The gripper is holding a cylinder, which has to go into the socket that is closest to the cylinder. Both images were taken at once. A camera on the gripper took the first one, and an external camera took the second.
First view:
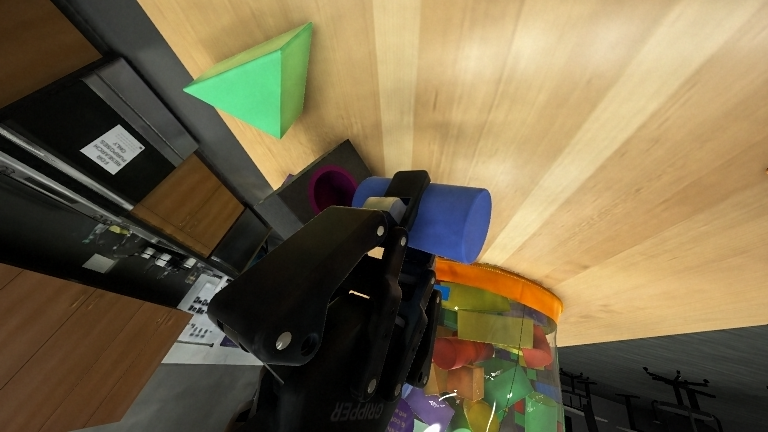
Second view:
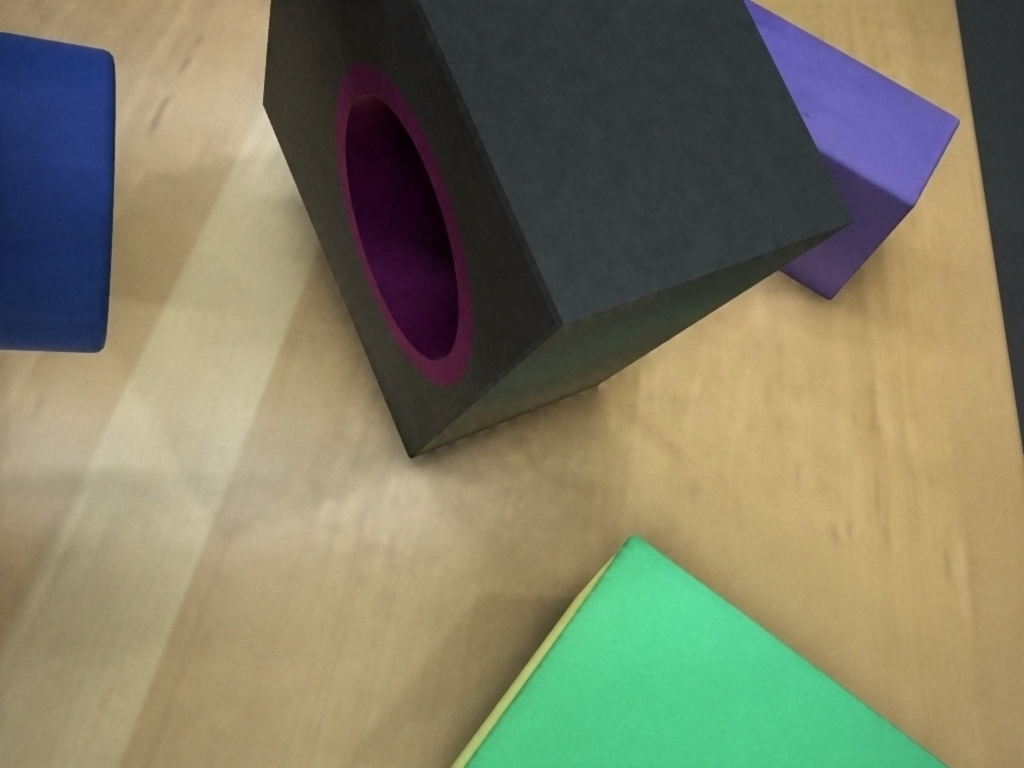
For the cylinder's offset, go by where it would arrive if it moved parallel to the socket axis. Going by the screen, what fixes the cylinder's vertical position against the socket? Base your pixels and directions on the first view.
Bring it higher
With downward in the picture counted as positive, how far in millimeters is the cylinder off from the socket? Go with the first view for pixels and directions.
+14.2 mm
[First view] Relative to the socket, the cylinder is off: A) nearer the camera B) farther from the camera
A
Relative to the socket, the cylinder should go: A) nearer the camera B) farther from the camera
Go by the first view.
B
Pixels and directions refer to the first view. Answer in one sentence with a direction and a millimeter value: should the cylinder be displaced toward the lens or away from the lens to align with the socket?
It should be displaced 4.5 mm away from the lens.
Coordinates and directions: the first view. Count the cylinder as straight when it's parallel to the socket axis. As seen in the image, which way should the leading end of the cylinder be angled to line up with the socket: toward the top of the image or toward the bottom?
bottom
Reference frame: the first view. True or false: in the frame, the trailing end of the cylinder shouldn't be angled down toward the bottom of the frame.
True
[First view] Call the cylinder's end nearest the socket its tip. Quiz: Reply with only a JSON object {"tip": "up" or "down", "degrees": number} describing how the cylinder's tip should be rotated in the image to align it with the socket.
{"tip": "down", "degrees": 21}
